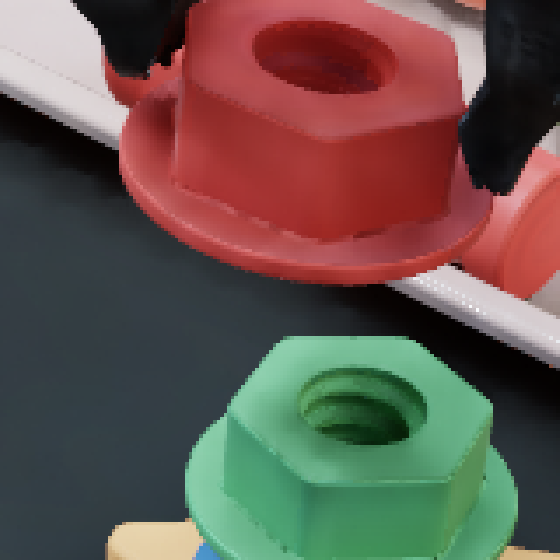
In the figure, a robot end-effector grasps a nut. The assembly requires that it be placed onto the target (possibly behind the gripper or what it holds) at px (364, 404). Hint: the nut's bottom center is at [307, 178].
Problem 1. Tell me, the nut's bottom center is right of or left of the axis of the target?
left
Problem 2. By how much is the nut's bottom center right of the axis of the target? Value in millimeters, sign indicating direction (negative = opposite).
-8
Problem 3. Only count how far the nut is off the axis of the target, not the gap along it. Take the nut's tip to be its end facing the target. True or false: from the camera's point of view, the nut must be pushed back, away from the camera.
True
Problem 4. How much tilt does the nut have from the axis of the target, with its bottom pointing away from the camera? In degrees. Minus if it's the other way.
0
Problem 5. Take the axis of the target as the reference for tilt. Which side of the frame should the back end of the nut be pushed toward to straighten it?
Left
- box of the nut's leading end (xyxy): [118, 81, 491, 288]
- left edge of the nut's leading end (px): [119, 148]
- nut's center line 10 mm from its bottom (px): [322, 82]
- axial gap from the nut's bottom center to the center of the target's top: 26 mm
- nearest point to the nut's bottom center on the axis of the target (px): [392, 180]
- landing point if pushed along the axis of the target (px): [285, 404]
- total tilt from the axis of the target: 3°
